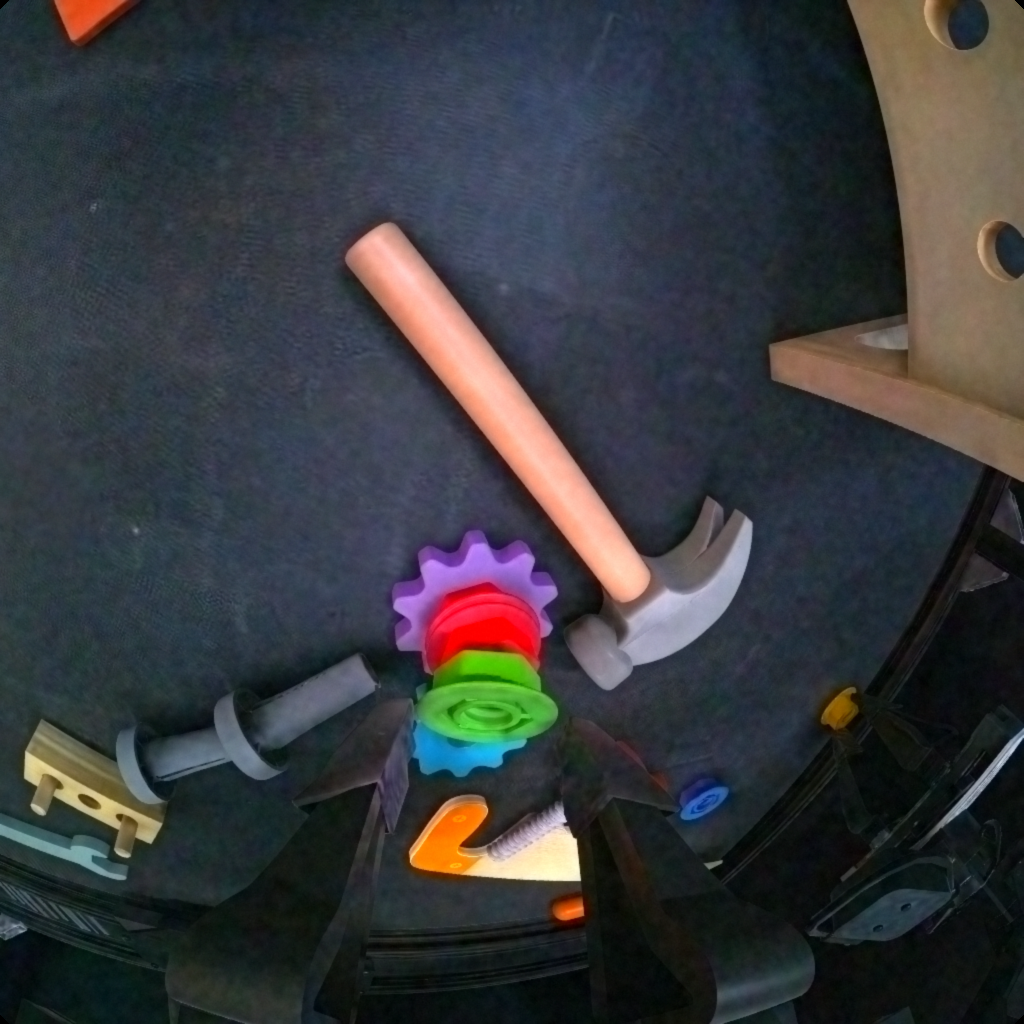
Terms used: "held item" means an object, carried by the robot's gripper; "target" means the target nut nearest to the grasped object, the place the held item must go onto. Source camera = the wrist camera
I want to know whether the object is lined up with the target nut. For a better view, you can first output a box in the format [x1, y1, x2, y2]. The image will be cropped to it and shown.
[330, 550, 560, 780]
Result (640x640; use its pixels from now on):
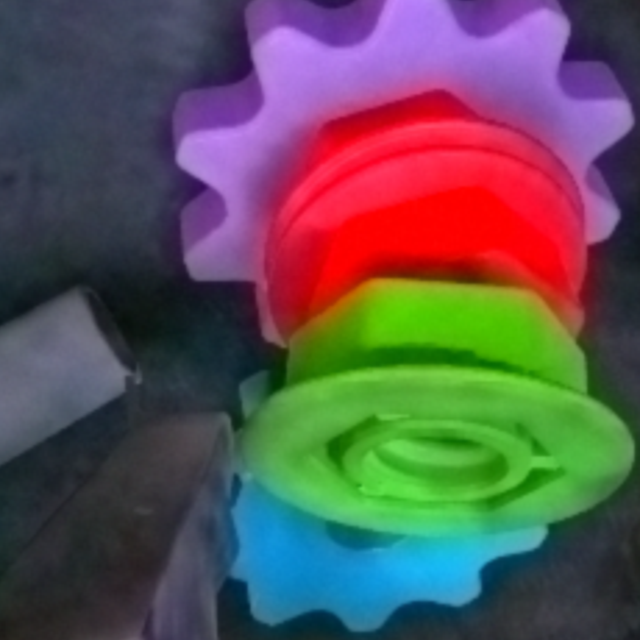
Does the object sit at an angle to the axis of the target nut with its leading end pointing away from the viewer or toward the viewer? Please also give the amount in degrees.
Toward, 15°
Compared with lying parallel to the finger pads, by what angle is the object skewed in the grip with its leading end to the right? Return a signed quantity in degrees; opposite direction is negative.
1
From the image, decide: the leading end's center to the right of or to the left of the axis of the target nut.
Left
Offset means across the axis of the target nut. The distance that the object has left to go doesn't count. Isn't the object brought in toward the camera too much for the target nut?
Yes
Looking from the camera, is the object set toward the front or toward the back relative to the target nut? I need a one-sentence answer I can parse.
It is set toward the front.
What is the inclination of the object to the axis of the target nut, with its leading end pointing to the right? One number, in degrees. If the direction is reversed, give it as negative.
16
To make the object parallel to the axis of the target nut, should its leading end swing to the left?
Yes
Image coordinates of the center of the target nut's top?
[453, 356]
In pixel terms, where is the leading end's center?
[439, 347]
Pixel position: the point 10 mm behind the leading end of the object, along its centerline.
[436, 444]
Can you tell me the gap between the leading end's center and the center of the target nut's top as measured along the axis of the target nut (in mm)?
5.6 mm
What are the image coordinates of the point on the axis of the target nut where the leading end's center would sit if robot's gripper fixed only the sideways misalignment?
[465, 395]
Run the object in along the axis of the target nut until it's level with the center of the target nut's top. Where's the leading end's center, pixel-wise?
[427, 308]
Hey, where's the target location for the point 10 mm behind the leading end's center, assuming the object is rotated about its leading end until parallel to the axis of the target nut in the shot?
[462, 424]
